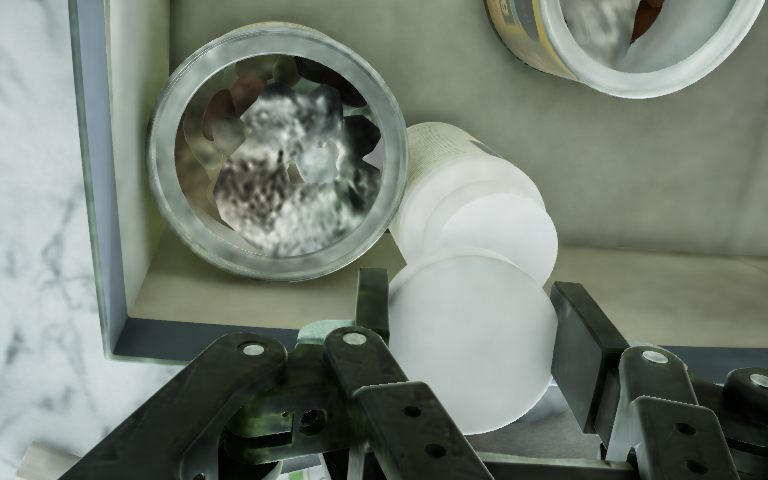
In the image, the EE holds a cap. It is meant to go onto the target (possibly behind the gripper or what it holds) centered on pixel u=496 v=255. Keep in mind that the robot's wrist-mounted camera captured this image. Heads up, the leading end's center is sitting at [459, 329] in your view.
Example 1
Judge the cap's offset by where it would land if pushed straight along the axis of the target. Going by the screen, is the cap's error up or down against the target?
The error is down on the screen.

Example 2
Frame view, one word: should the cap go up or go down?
up

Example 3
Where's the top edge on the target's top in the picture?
[500, 192]

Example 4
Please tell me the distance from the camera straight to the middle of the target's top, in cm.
20.3 cm

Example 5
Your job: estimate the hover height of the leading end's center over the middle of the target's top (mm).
27.5

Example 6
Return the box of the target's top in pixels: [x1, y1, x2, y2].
[432, 193, 558, 313]

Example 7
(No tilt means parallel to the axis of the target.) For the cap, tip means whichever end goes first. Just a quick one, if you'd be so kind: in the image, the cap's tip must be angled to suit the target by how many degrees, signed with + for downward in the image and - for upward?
-12°

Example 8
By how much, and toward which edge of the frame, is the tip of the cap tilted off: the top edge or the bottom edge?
12° toward the bottom edge

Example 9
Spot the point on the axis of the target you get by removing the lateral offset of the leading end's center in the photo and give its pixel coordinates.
[529, 292]

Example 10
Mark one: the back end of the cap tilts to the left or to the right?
left

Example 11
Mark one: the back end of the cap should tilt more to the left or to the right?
right

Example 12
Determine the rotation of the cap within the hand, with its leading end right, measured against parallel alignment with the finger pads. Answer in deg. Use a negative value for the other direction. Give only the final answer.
0

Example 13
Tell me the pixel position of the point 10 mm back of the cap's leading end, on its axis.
[465, 341]

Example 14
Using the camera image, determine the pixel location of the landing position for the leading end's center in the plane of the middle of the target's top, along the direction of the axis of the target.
[435, 288]

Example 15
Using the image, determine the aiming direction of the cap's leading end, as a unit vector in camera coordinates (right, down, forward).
[-0.04, -0.15, 0.99]
